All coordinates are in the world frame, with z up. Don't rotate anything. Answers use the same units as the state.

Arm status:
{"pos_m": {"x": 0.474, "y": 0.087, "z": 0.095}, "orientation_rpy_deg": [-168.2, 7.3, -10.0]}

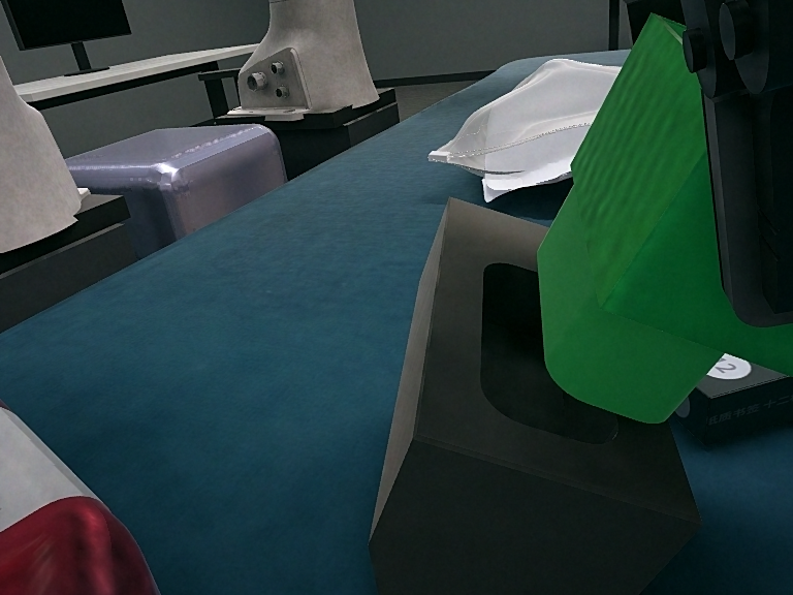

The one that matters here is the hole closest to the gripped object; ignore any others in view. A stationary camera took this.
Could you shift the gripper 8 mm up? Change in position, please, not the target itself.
{"x": 0.000, "y": 0.000, "z": 0.008}
